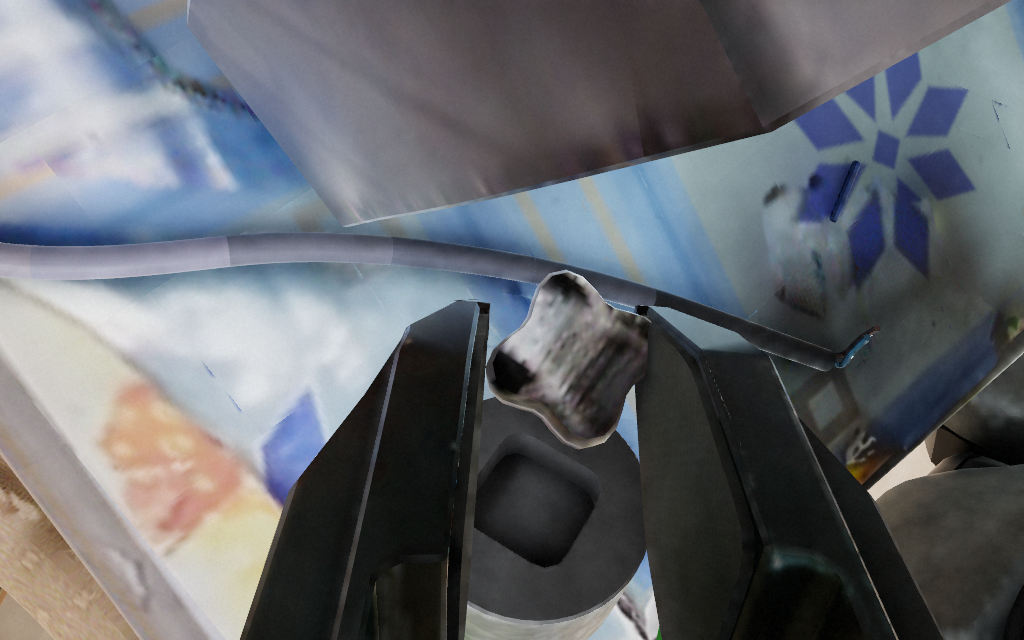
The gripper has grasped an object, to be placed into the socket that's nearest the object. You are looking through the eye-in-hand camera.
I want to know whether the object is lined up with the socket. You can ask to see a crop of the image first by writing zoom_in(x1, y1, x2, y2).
zoom_in(320, 170, 790, 640)
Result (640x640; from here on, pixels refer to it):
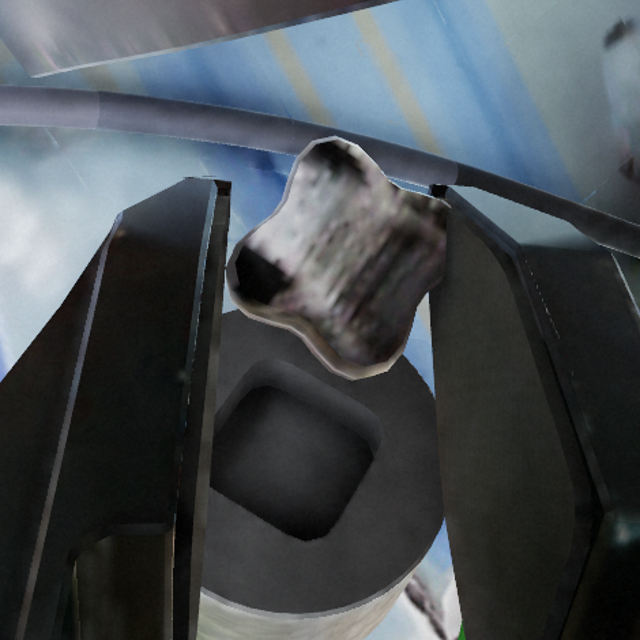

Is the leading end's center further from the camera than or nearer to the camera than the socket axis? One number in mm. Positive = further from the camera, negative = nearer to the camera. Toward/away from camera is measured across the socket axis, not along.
7.3

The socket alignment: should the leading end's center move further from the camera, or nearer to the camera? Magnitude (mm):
Nearer, 7.3 mm

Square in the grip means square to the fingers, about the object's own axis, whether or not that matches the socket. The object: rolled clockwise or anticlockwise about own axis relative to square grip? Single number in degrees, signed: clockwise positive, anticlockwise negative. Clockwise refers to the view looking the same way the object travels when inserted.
31

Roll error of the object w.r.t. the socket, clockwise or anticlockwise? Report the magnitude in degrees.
Clockwise, 1°

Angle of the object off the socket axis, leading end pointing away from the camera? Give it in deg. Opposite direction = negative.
25

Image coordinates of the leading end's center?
(337, 269)

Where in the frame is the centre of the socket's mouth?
(288, 444)

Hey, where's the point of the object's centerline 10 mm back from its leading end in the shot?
(348, 254)

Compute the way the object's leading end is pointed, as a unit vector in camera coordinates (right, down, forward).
[-0.03, 0.20, 0.98]

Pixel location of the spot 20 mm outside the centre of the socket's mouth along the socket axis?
(309, 366)

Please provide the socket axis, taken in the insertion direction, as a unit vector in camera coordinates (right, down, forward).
[-0.09, 0.59, 0.80]

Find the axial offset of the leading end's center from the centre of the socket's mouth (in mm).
28.1 mm

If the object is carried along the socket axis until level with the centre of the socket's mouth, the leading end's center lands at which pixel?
(305, 392)

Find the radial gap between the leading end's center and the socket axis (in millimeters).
7.3 mm
